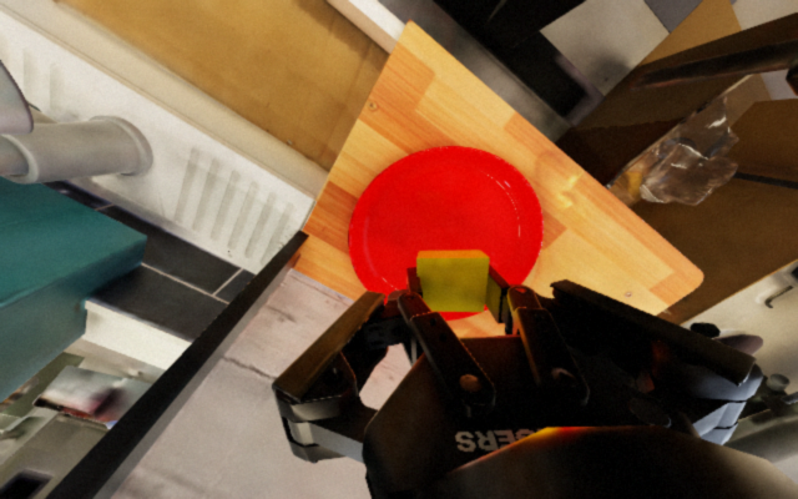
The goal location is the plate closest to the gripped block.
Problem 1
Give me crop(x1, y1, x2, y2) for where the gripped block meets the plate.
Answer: crop(250, 0, 660, 410)
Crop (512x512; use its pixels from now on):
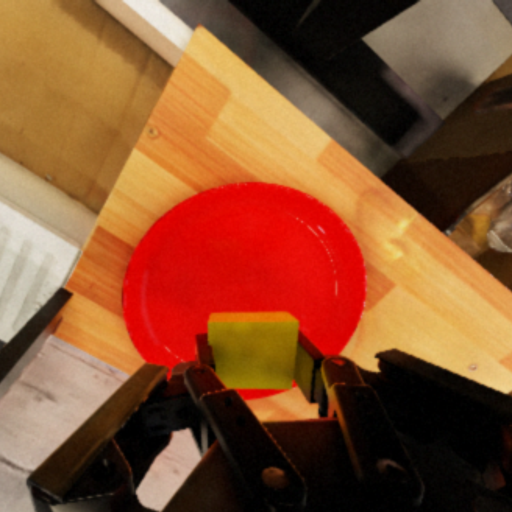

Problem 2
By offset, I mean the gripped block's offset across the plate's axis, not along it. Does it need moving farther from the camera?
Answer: Yes.

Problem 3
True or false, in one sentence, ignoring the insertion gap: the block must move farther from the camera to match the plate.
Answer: True, it must move farther from the camera.

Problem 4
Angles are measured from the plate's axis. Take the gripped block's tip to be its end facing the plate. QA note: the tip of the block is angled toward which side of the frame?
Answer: Right

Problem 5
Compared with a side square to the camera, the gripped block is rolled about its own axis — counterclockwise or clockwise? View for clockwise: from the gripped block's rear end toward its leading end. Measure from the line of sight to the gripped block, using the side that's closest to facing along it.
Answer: clockwise
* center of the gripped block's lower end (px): (248, 342)
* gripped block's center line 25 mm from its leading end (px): (251, 370)
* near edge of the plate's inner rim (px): (208, 192)
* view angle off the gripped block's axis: 34°
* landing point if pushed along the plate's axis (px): (235, 294)
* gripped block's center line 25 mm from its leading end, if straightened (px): (255, 370)
